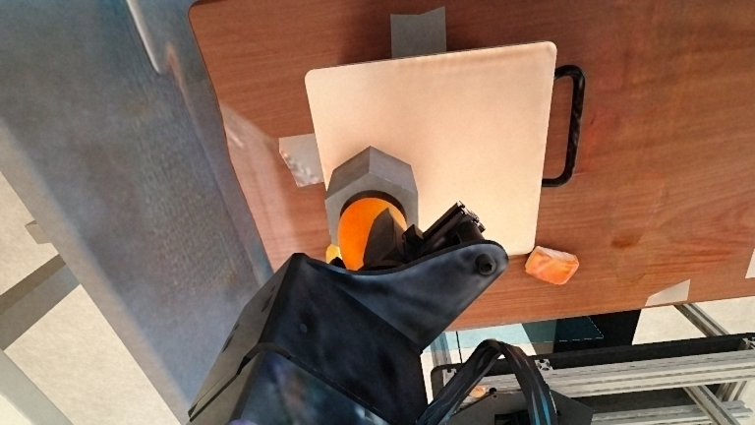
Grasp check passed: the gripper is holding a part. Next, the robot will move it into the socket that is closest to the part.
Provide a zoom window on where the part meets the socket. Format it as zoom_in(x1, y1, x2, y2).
zoom_in(320, 160, 460, 300)
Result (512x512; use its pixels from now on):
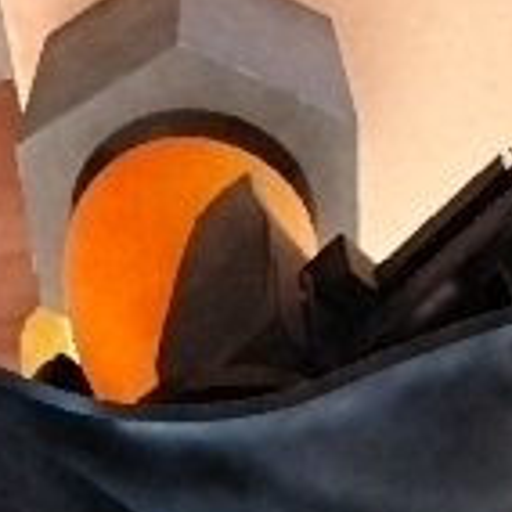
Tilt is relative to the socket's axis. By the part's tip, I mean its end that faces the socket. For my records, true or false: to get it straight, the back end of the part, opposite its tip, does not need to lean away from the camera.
False
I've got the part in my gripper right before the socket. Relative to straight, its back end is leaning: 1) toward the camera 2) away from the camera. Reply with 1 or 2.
1
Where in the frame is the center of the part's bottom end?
(191, 250)
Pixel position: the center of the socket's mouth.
(192, 219)
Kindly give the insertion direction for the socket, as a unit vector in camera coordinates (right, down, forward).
[-0.01, -0.47, 0.88]
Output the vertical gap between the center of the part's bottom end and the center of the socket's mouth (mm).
6.6
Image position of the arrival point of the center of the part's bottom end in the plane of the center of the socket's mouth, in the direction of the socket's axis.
(192, 228)
